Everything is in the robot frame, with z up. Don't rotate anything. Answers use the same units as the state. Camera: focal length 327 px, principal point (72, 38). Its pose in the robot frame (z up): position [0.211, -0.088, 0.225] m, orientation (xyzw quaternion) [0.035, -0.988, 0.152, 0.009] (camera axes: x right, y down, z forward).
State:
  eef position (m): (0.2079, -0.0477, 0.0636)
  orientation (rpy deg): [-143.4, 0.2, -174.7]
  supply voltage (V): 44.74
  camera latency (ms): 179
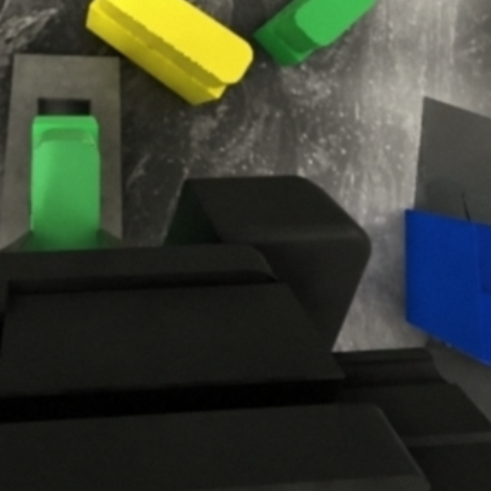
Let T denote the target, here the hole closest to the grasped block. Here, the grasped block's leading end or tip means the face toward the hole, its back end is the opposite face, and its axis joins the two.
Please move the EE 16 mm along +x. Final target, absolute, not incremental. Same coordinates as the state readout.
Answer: (0.2239, -0.0477, 0.0636)
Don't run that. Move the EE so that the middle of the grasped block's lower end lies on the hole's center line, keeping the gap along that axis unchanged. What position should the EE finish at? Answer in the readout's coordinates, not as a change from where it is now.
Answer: (0.2096, -0.0577, 0.0636)
